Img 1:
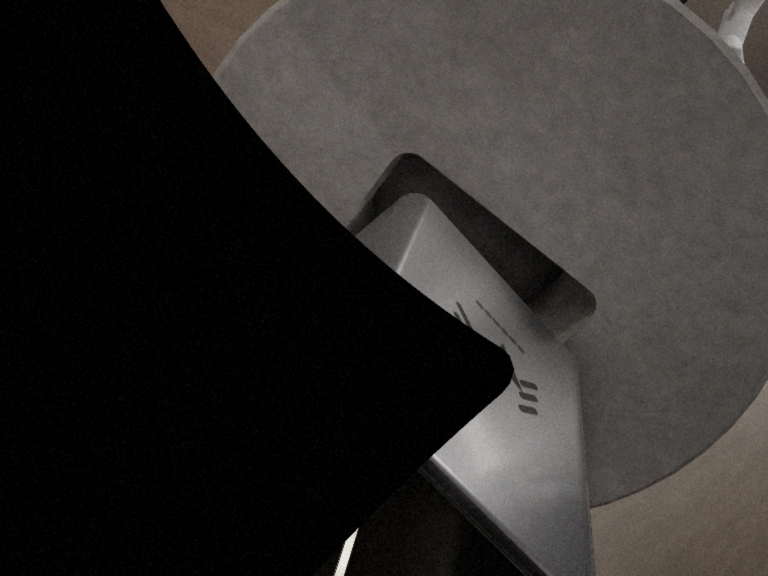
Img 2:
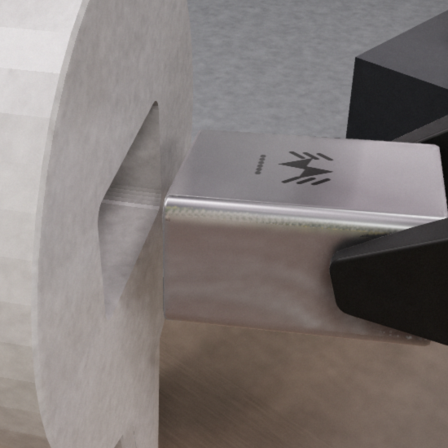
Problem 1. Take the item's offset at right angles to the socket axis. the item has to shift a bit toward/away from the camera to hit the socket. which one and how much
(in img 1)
toward, 3.2 mm
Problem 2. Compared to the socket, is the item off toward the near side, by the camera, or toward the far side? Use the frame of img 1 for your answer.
Toward the far side, 3.2 mm.
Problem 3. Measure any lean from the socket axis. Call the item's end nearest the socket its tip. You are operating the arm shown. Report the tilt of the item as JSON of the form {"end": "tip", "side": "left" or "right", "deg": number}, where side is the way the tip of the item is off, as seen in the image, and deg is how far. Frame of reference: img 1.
{"end": "tip", "side": "left", "deg": 3}
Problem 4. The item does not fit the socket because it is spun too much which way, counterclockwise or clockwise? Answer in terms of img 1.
clockwise
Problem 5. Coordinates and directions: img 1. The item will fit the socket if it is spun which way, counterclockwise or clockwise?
counterclockwise
